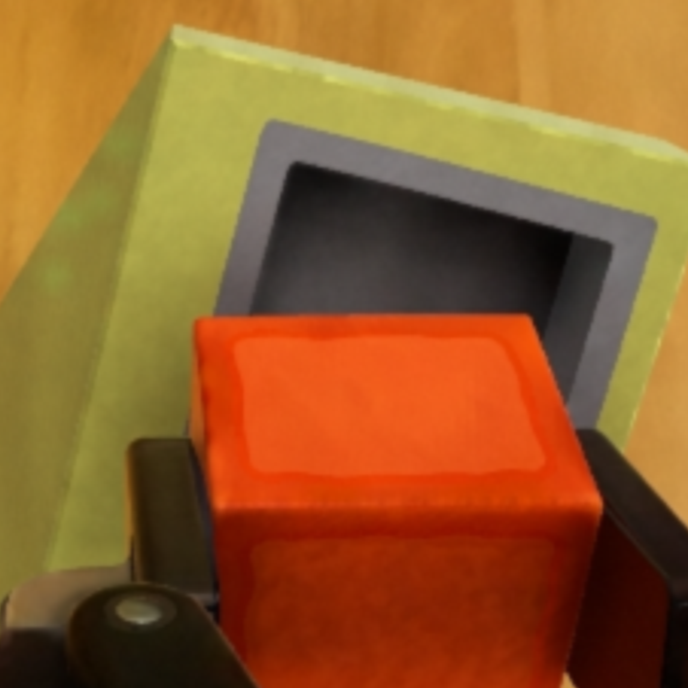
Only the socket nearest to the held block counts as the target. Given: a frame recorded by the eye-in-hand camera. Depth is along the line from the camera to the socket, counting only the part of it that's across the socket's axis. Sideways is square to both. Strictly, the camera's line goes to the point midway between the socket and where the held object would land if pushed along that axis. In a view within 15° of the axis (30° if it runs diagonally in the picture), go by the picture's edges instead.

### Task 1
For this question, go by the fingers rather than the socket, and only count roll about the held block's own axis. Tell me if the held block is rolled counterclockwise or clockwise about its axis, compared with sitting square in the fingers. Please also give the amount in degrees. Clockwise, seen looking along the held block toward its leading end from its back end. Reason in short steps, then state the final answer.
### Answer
Across its leading end, its midline runs from x=188, y=440 to x=506, y=432
Square in the fingers, that would run from x=188, y=438 to x=505, y=434
So it's rolled about 1° counterclockwise
So: Counterclockwise, 1°

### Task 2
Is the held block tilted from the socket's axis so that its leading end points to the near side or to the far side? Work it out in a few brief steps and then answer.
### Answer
If it were straight, the held block would be seen about 21° from end-on
It's seen about 45° from end-on
Its back end leans 45 - 21 = 24° to the far side, so its leading end points to the near side
So: Near side

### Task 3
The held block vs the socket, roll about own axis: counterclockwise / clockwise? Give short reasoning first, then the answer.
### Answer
Across its leading end, its midline runs from x=188, y=440 to x=506, y=432
Matched to the socket, that would run from x=193, y=413 to x=496, y=458
So it's rolled about 13° counterclockwise
So: Counterclockwise
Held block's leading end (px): x=347, y=436
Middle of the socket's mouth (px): x=407, y=358
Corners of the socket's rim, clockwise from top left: x=289, y=159, x=620, y=238, x=521, y=548, x=206, y=472
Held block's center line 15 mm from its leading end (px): x=369, y=534
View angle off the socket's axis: 19°
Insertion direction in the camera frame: [0.07, -0.22, 0.97]
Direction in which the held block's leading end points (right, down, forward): [-0.02, -0.60, 0.80]
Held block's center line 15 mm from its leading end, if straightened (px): x=361, y=485
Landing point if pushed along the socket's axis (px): x=334, y=391
